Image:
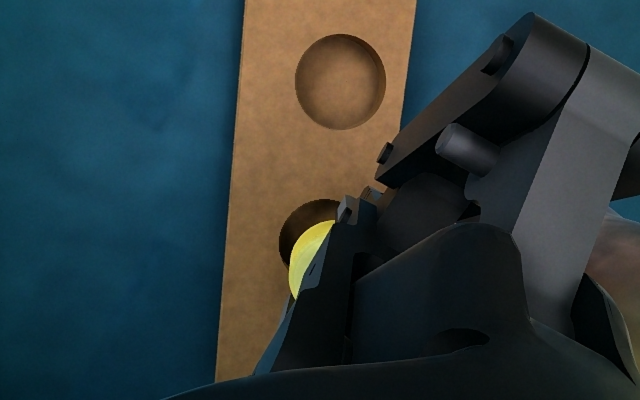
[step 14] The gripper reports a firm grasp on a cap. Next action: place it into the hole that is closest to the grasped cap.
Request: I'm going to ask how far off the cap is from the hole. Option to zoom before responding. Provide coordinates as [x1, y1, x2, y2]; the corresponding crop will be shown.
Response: [190, 160, 400, 370]
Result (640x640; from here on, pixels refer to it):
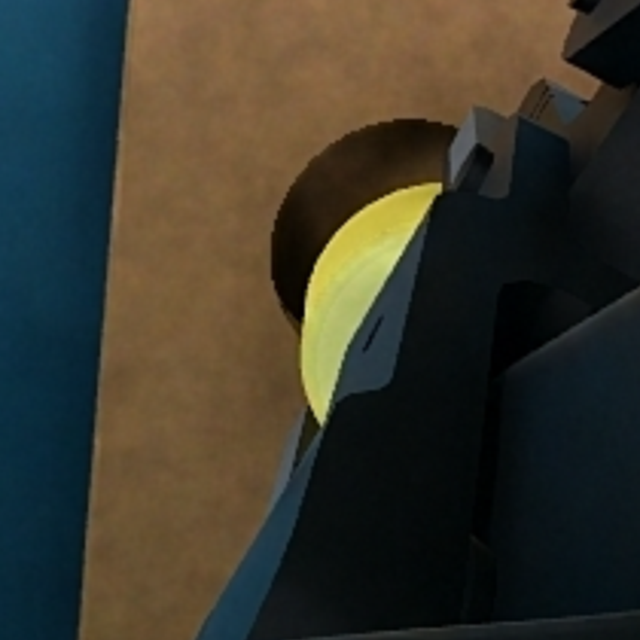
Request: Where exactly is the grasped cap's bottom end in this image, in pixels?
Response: (443, 311)
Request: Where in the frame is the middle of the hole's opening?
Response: (405, 252)
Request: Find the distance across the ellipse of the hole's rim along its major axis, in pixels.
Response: 271
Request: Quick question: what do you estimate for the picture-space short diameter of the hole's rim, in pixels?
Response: 255
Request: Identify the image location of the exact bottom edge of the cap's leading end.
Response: (442, 437)
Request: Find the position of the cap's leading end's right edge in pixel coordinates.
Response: (581, 311)
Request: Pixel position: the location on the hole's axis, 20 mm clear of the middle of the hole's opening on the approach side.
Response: (442, 306)
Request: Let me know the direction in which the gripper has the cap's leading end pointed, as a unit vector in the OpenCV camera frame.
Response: [-0.02, -0.25, 0.97]
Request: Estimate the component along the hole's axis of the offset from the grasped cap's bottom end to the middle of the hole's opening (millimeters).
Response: 11.1
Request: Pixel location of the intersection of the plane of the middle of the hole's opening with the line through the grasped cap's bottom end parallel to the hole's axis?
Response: (423, 281)
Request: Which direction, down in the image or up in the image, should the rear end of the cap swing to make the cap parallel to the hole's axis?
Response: Up
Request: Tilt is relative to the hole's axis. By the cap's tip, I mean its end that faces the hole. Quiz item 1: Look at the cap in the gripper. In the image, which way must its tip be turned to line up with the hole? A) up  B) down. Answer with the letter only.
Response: B
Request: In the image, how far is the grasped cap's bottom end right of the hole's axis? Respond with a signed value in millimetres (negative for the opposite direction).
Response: 2.0
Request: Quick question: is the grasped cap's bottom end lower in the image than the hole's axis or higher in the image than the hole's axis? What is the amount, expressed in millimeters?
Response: 3.5 mm lower
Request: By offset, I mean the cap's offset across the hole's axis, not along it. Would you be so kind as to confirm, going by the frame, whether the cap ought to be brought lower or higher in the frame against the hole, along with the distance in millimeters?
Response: Higher, 3.5 mm
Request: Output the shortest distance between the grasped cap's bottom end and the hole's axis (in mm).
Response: 4.0
